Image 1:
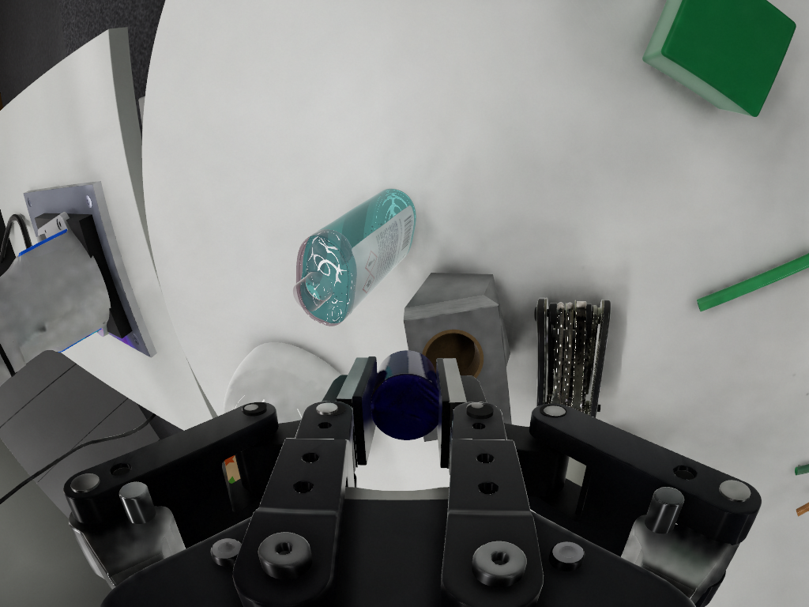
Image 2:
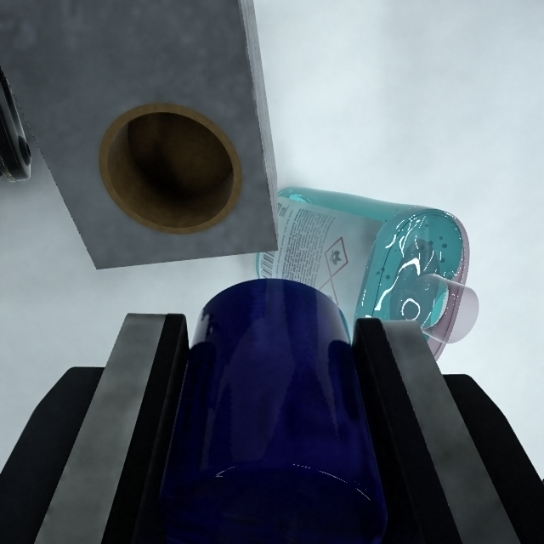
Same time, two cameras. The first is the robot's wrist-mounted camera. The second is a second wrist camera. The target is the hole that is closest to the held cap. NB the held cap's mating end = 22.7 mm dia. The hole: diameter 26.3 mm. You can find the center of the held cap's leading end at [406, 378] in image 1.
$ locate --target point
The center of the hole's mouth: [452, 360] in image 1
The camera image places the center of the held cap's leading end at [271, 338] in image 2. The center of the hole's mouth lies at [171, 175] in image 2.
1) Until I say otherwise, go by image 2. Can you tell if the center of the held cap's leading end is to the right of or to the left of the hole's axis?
Right

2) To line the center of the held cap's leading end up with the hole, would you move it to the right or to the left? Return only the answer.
Left

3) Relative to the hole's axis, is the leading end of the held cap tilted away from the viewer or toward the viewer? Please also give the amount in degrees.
Away, 2°

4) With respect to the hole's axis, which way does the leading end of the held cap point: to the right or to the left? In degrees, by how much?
Right, 1°
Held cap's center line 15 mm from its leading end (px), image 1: [406, 394]
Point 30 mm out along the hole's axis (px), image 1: [460, 380]
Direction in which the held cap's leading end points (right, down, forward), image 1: [0.01, -0.18, 0.98]
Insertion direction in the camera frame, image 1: [0.01, -0.13, 0.99]
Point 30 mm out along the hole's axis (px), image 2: [137, 259]
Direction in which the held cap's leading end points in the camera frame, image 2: [0.01, -0.58, 0.81]
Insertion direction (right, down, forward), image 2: [0.00, -0.62, 0.79]
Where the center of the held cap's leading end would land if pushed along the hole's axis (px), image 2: [272, 198]
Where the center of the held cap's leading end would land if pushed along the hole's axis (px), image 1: [407, 350]

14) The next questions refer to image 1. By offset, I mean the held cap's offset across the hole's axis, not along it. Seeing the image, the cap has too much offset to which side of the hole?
The left

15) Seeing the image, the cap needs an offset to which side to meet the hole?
The right
